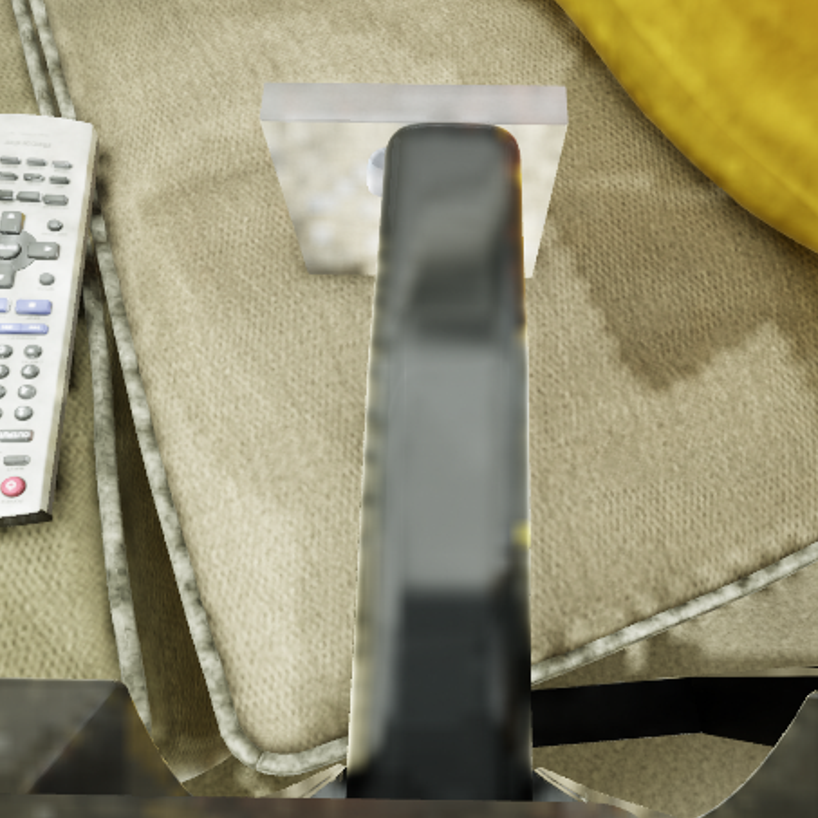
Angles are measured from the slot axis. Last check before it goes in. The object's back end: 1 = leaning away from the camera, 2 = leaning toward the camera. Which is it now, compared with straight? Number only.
1
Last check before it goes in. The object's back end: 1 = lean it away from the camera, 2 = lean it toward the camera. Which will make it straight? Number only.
2
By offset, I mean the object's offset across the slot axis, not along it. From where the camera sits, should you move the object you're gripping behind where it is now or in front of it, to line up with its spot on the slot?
Behind
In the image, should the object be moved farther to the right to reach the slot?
No
